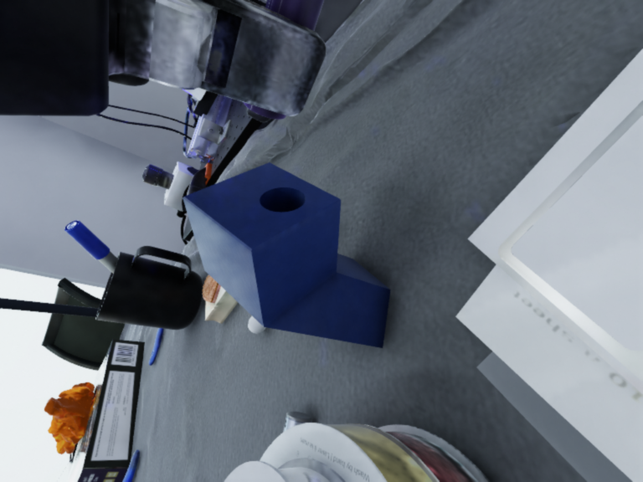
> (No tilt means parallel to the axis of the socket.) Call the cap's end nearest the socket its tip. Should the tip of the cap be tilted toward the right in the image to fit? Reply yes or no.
yes

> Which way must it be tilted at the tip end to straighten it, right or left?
right

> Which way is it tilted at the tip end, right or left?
left

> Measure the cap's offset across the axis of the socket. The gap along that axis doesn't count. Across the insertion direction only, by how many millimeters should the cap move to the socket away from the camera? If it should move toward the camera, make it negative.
-6 mm

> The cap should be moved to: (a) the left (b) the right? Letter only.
b
